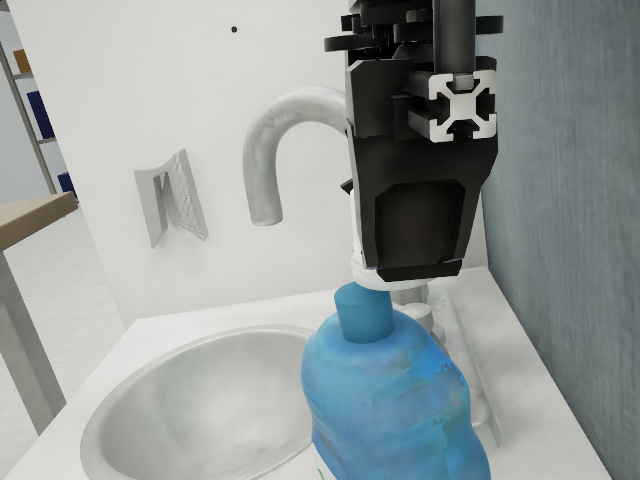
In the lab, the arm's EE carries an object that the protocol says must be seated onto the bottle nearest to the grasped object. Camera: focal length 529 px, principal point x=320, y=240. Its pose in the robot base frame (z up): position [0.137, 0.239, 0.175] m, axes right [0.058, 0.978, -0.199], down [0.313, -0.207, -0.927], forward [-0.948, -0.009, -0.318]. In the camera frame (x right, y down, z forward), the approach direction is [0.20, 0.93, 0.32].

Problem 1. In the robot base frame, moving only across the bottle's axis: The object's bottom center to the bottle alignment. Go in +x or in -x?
-x

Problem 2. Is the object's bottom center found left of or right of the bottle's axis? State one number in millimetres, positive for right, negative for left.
11

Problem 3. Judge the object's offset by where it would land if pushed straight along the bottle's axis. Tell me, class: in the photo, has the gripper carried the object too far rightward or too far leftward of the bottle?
It has carried it too far rightward.

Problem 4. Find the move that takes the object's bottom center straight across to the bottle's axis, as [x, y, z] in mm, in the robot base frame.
[-1.9, -11.1, 0.0]

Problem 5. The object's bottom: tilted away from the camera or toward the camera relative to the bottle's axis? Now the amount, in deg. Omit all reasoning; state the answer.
1° toward

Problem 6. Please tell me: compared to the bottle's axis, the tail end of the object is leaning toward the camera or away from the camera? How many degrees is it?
1° away

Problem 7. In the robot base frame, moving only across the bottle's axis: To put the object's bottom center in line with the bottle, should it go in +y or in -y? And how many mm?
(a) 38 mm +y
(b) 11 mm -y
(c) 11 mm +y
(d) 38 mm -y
b

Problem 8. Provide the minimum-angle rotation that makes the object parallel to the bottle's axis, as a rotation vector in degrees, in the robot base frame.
[1, 1, 0]

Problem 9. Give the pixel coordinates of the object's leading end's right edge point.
x=446, y=263

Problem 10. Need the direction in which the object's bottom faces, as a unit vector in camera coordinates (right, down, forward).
[0.19, 0.93, 0.30]

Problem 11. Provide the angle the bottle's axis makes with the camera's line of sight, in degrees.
65

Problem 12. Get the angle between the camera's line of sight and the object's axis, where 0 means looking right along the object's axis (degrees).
67

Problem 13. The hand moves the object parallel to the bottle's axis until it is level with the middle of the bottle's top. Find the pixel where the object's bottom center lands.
x=401, y=284

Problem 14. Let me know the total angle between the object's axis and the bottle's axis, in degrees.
1
